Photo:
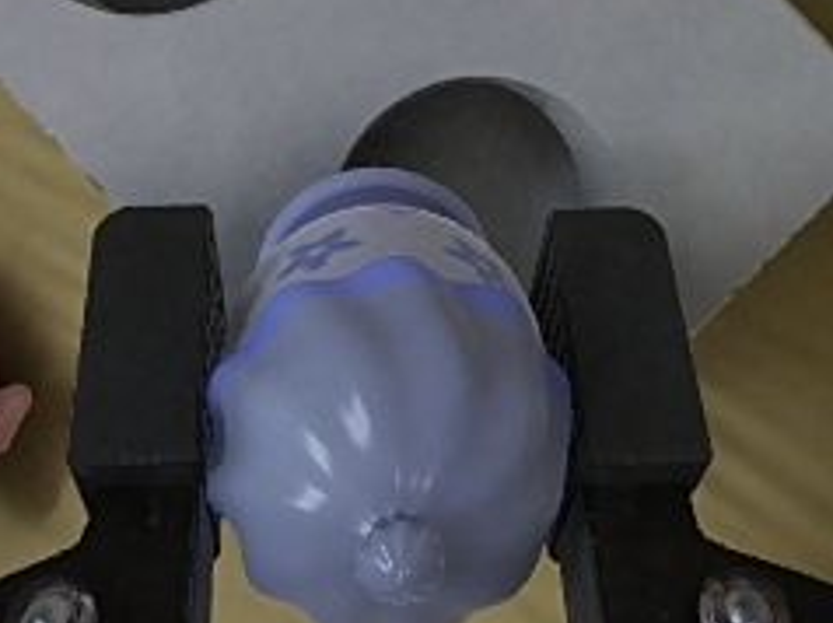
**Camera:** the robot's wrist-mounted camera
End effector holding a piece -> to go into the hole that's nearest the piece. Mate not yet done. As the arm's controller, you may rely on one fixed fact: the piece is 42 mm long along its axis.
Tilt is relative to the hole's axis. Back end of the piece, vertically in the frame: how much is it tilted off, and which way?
13°, down

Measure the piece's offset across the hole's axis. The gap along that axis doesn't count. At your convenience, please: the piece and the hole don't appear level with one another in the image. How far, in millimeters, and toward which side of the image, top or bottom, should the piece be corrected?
Toward the top, 4 mm

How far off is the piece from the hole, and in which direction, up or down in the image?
4 mm down

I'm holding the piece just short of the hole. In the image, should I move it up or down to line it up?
up

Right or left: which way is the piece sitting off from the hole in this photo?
left
